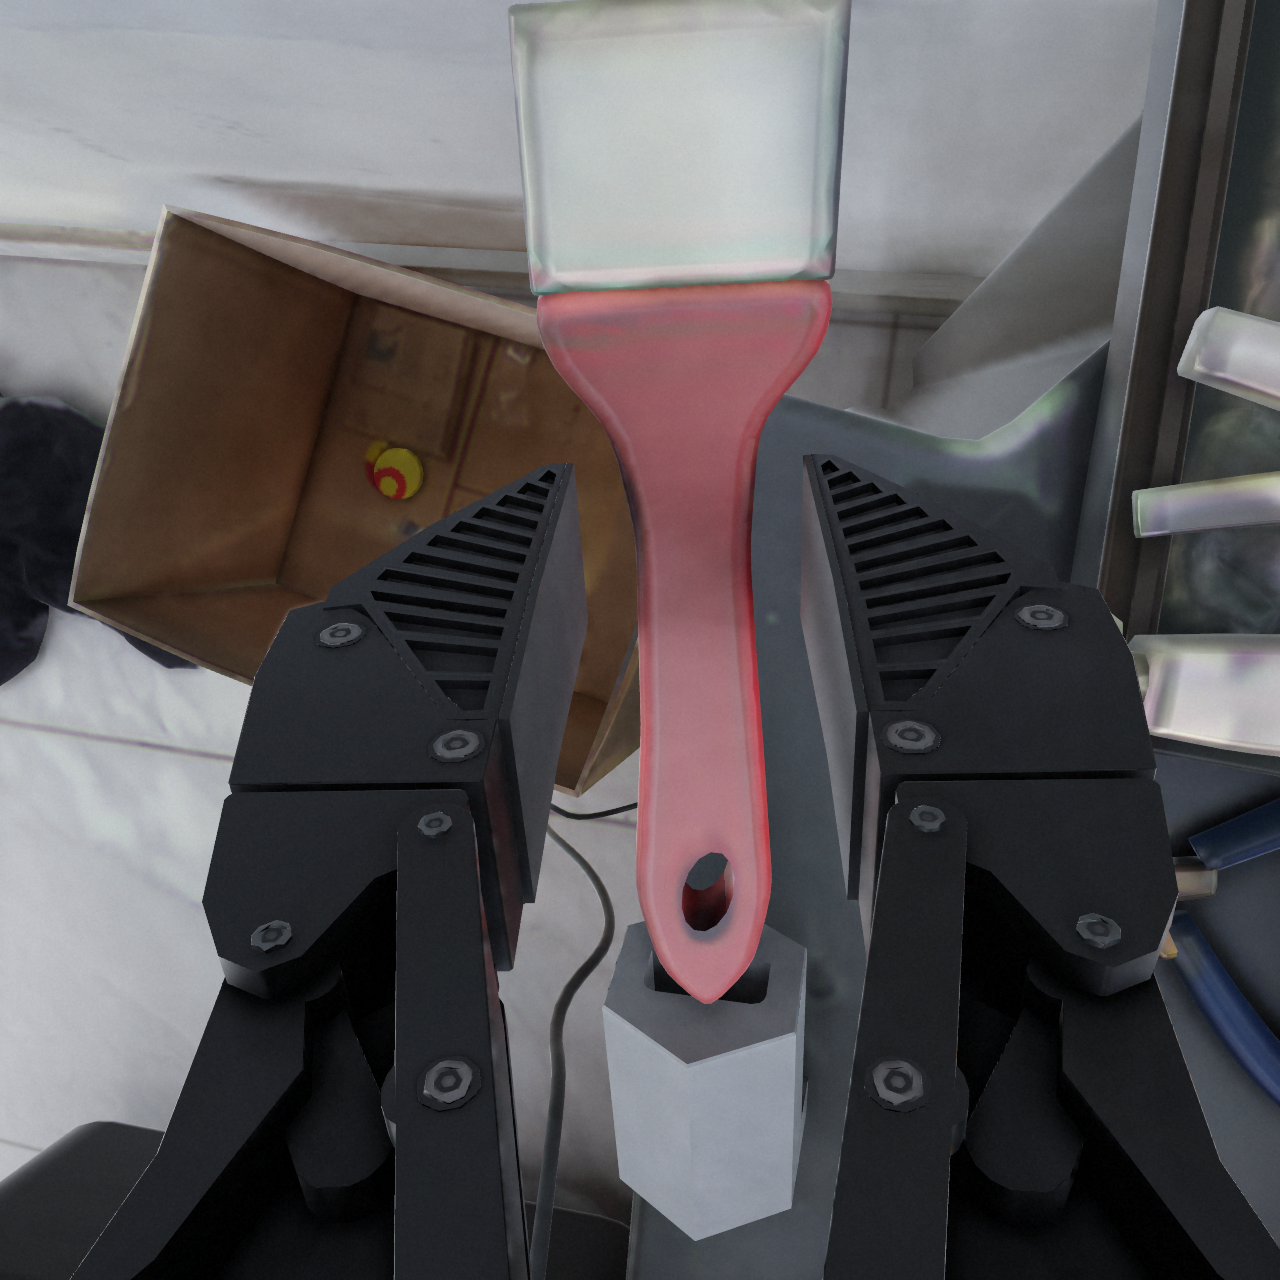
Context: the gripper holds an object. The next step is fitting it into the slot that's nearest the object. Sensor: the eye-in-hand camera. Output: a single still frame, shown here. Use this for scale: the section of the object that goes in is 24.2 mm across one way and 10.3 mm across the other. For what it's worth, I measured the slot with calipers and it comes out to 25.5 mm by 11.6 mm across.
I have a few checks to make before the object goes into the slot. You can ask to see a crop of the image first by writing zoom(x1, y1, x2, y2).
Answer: zoom(400, 600, 970, 1170)
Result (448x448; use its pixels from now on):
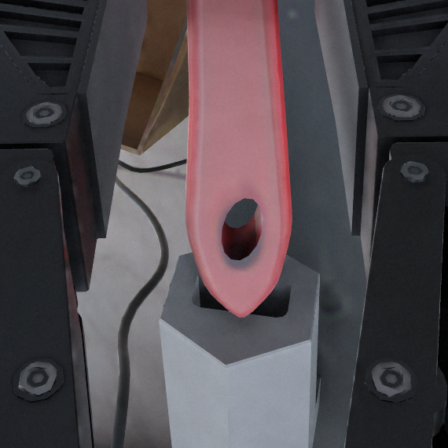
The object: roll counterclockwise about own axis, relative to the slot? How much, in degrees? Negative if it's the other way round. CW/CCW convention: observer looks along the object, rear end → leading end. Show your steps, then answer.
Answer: Across its leading end, its midline runs from (230, 305) to (251, 304)
Matched to the slot, that would run from (230, 303) to (251, 306)
So it's rolled about 11° counterclockwise
=> 11
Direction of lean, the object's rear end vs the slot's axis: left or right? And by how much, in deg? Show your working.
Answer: Leading end at (241, 305)
50 mm back along its center line: (236, 145)
If it were straight, that would be at (236, 146)
The difference has a component of 0.4 px right
At about 4.6 px/mm, that's 0.4 / 4.6 = 0.1 mm
Its rear end leans asin(0.1 / 50) = 0° that way
=> 0°
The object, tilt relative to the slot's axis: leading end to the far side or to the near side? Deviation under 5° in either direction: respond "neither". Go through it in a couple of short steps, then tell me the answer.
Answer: If it were straight, the object would be seen about 41° from end-on
It's seen about 42° from end-on
Its rear end leans 42 - 41 = 1° to the far side, so its leading end points to the near side
=> neither
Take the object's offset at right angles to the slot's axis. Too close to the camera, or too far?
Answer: Too close.
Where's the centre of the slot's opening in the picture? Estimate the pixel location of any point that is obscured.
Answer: (241, 295)
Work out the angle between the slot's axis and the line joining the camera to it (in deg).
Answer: 42°
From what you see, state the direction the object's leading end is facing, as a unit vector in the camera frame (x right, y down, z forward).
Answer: [0.05, 0.85, 0.52]
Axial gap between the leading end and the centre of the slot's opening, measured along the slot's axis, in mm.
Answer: 9.5 mm
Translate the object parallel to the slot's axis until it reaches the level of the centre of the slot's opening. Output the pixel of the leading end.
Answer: (241, 330)
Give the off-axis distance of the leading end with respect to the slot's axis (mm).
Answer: 11.6 mm
